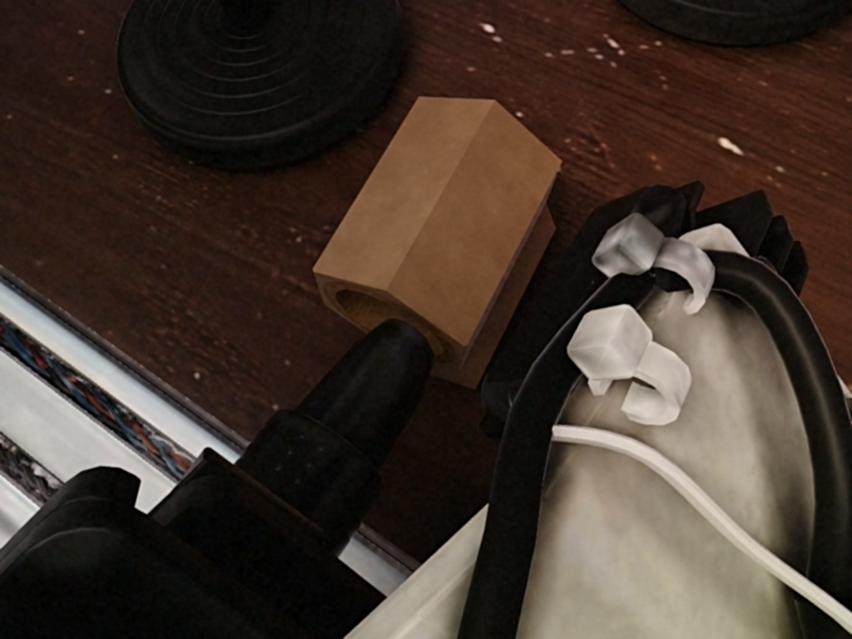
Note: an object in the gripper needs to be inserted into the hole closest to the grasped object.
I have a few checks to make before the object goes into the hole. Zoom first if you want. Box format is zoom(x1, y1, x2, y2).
zoom(190, 160, 580, 550)
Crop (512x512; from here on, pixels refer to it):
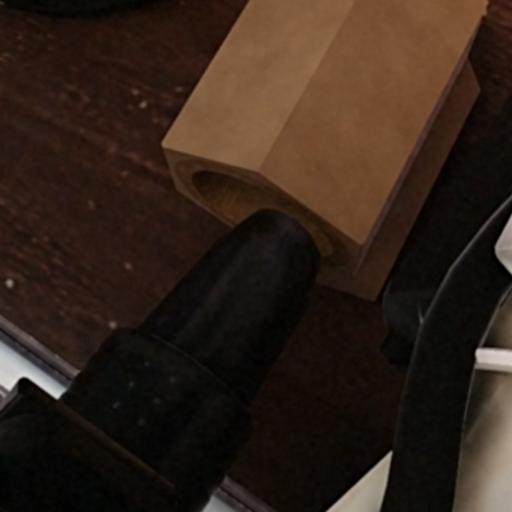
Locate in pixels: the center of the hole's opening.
(261, 215)
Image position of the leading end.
(291, 234)
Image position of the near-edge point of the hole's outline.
(271, 194)
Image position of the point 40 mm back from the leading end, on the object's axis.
(171, 400)
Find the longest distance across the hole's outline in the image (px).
159 px
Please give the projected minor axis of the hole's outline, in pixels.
42 px
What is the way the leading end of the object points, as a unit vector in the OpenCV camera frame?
[0.53, -0.74, 0.42]
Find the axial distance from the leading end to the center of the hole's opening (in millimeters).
4.5 mm
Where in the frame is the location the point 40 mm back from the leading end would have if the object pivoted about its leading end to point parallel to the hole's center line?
(191, 416)
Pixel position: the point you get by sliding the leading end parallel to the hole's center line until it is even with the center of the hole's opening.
(301, 215)
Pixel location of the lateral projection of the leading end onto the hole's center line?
(251, 233)
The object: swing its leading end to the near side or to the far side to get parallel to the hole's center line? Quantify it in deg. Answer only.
Near side, 7°
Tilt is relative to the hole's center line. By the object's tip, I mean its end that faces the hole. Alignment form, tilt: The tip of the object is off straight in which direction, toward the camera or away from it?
The tip is off straight by 7° away from the camera.
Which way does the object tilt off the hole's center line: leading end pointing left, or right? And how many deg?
Right, 7°
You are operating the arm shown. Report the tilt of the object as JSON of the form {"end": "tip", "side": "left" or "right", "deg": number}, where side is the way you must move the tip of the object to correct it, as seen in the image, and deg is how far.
{"end": "tip", "side": "left", "deg": 7}
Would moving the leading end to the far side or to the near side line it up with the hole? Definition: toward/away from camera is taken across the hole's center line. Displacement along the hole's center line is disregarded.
Far side
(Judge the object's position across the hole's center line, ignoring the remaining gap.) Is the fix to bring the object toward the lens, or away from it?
Away from the lens, 14.8 mm.
